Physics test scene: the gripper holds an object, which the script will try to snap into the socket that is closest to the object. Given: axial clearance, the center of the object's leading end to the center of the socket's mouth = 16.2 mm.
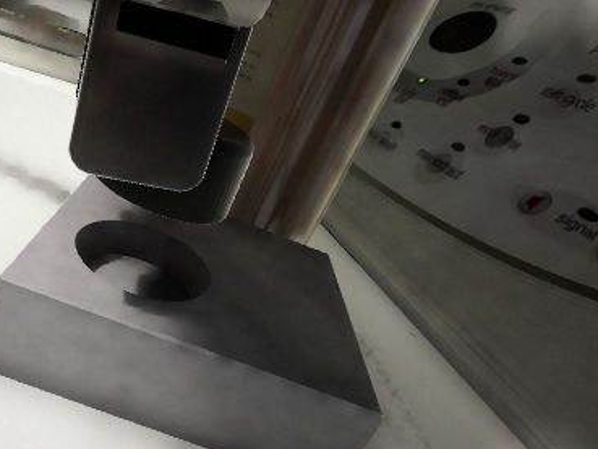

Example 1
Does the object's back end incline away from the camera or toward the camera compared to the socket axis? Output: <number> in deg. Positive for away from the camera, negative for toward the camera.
0.8
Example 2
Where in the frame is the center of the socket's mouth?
[144, 256]
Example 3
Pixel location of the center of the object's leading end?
[159, 185]
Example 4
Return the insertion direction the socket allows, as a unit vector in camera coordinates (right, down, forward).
[-0.35, 0.84, 0.41]
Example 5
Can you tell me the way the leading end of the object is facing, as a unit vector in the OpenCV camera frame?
[-0.38, 0.84, 0.40]
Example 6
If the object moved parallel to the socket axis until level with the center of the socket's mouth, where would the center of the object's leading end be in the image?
[134, 253]
